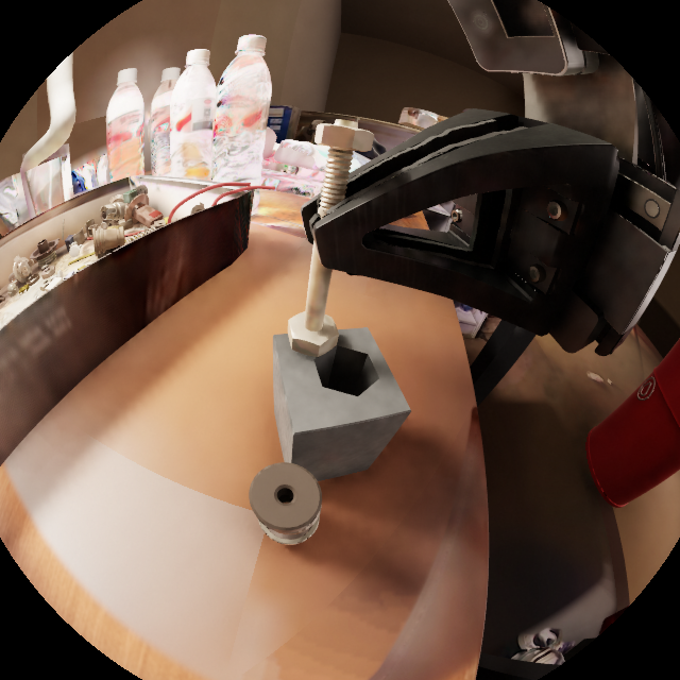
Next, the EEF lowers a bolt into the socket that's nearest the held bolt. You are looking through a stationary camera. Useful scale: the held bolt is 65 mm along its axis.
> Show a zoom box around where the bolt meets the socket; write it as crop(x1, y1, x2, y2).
crop(130, 150, 490, 510)
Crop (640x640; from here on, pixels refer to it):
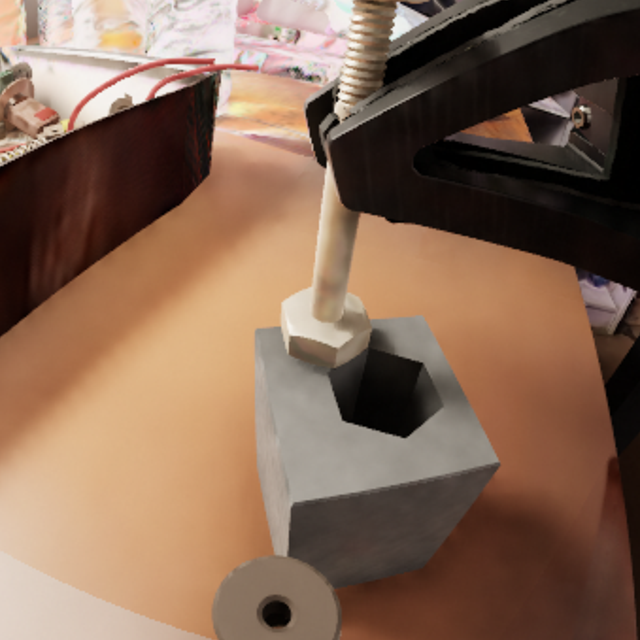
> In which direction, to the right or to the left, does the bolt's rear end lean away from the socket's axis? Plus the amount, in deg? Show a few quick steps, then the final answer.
Leading end at (323, 337)
50 mm back along its center line: (365, 60)
If it were straight, that would be at (368, 61)
The difference has a component of 2.8 px to the left
At about 7.66 px/mm, that's 2.8 / 7.66 = 0.4 mm
Its rear end leans asin(0.4 / 50) = 0° that way
Answer: 0°
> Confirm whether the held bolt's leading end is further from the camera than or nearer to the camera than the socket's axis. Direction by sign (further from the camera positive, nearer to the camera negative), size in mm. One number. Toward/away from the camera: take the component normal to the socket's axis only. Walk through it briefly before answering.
Leading end at (323, 337), socket at (385, 389)
Gap along the axis ≈ 0.4 mm
Pushed straight in, it lands at (322, 339)
Its miss has a component of 36.7 px further from the camera
Scale that way ≈ 4.02 px/mm
Offset = 36.7 / 4.02 = 9.1 mm
Answer: 9.1
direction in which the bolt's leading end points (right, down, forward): [-0.17, 0.72, 0.68]
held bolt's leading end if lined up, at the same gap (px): (386, 388)
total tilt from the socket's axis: 0°
